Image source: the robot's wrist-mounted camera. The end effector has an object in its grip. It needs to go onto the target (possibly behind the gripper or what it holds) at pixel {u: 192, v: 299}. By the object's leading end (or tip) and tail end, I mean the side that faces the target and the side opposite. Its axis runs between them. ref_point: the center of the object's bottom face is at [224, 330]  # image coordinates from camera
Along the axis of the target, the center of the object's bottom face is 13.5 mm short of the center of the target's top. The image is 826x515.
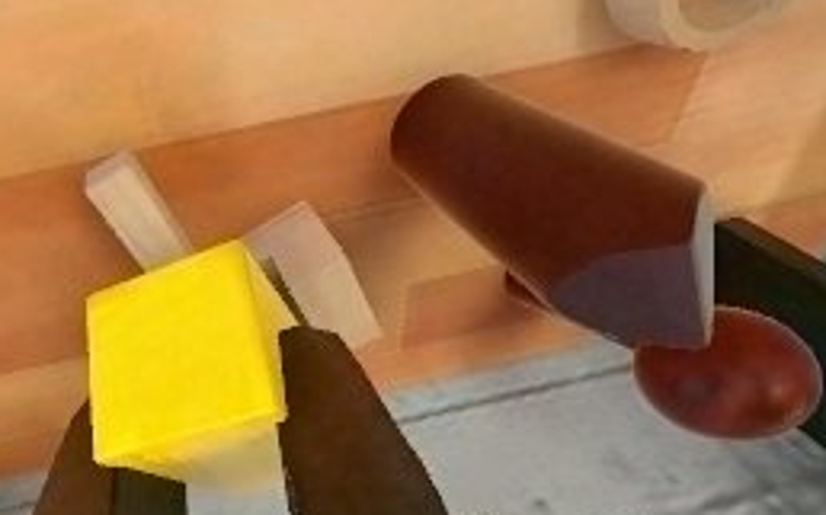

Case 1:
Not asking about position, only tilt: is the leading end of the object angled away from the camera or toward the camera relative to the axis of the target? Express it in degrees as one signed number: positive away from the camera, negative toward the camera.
-23

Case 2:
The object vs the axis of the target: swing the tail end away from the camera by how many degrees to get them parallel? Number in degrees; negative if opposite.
-23

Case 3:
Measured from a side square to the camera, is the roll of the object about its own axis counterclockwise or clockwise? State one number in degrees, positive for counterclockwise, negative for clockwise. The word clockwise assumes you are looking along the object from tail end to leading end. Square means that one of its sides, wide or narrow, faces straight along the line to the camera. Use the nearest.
+18
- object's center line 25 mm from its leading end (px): [245, 444]
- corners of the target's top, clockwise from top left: [82, 193], [131, 165], [270, 375], [234, 392]
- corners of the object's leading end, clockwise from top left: [83, 294], [239, 234], [321, 354], [216, 386]
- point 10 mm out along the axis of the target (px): [198, 326]
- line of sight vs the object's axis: 64 degrees
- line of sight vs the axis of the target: 37 degrees
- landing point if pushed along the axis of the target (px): [214, 294]
